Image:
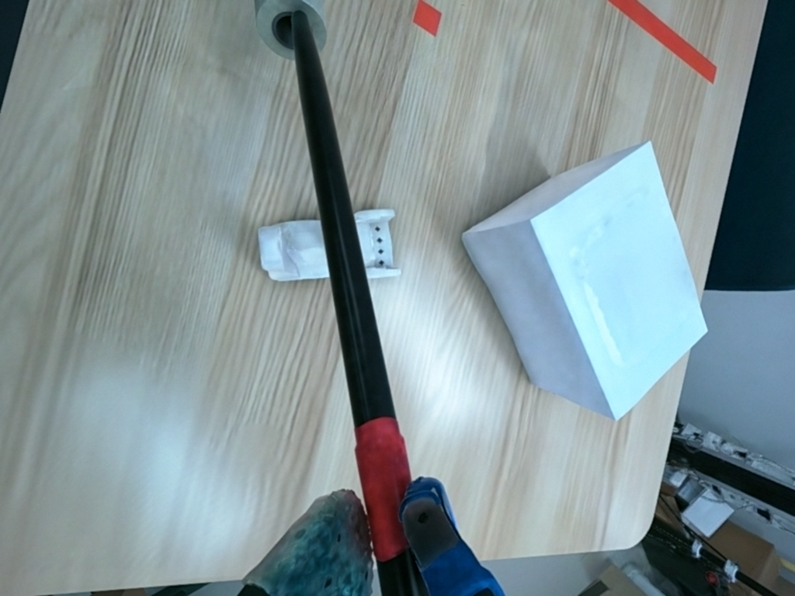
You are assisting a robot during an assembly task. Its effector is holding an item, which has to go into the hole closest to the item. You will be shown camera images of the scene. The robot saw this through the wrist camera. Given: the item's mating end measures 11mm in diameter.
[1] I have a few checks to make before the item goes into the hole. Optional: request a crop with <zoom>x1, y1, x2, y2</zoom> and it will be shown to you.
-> <zoom>250, 0, 360, 110</zoom>
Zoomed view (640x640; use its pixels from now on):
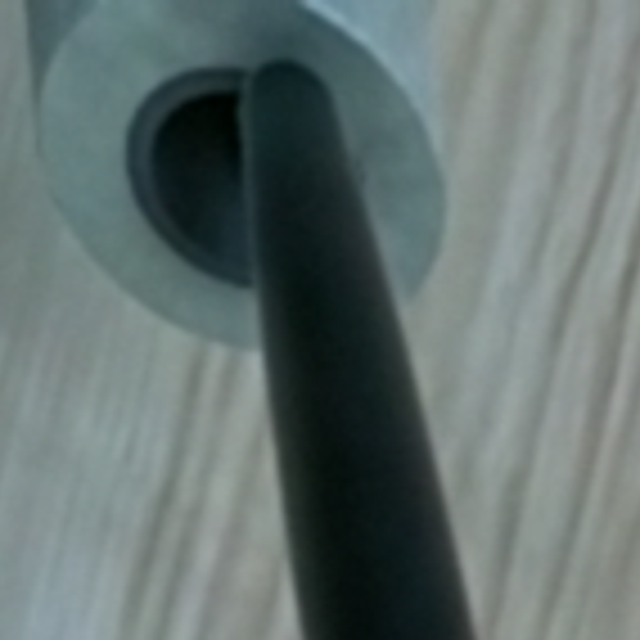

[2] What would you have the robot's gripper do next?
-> Swing the item's tail end 3 degrees to the left and 13 degrees away from the viewer, pivoting on its leading end. Move the item 3.6 mm to the left and 8.0 mm away from the viewer. Then push it straight in.

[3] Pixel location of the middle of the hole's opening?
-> (248, 185)

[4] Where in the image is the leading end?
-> (287, 97)

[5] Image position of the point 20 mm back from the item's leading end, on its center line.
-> (319, 271)

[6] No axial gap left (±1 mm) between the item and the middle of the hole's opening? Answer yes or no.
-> yes

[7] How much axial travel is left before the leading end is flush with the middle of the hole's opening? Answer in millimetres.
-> 0.5 mm

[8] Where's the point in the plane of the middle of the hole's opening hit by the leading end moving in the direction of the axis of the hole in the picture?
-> (287, 91)

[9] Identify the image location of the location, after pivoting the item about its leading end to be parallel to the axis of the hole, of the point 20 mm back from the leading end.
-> (309, 332)

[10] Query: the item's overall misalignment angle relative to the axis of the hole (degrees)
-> 14
